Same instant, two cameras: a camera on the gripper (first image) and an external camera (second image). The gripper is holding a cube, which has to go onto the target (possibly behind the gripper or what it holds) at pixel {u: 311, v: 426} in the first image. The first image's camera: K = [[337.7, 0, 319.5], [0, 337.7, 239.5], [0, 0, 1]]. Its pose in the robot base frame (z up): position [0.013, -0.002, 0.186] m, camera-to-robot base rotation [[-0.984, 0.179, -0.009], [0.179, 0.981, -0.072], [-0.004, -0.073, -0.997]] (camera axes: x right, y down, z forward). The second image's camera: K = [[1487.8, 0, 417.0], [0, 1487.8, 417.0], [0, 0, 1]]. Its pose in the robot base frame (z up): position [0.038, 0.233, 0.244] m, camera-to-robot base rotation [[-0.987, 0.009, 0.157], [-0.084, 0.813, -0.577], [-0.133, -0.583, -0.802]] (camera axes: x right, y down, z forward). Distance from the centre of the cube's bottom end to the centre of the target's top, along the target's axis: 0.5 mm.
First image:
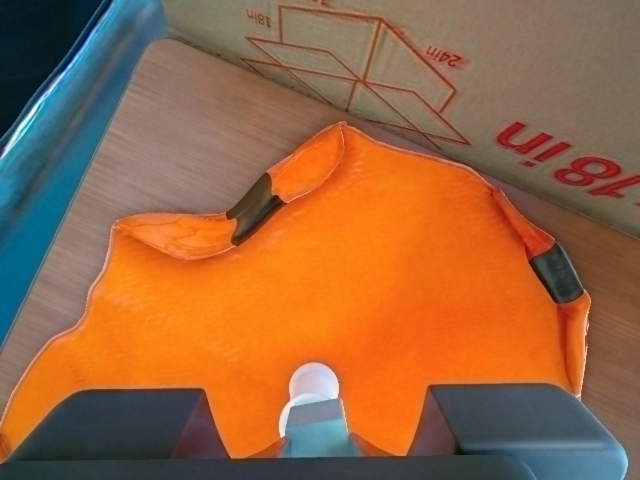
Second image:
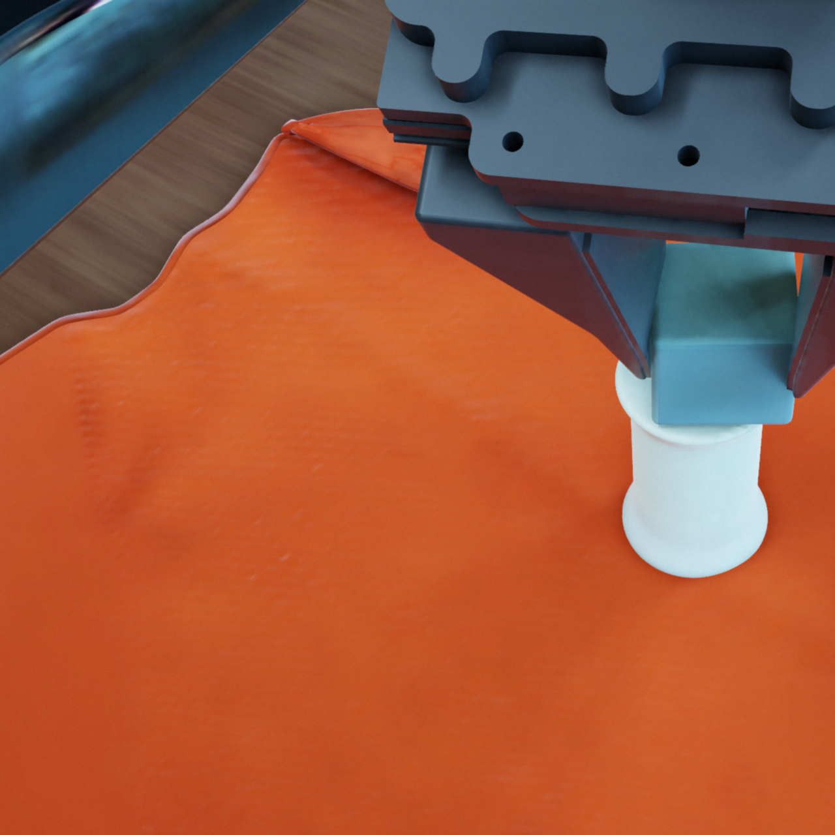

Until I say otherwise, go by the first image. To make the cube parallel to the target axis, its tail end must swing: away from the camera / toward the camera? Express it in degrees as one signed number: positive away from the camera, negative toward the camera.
+1
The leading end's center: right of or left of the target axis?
right
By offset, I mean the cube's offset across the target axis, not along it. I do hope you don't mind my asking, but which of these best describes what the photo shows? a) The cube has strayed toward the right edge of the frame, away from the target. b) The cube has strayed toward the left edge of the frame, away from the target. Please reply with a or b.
a
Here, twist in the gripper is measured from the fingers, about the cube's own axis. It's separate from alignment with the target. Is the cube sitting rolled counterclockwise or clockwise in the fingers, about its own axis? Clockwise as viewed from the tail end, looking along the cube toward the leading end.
counterclockwise
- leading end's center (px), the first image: (319, 427)
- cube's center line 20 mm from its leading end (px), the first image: (319, 451)
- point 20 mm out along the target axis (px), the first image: (309, 451)
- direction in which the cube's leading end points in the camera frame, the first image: [0.00, 0.09, 1.00]
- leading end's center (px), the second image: (719, 375)
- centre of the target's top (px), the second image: (697, 373)
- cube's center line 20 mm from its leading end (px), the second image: (723, 300)
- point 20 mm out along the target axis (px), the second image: (699, 301)
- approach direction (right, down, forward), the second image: [0.13, 0.58, 0.80]
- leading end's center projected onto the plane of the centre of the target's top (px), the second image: (719, 376)
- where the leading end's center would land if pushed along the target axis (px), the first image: (319, 427)
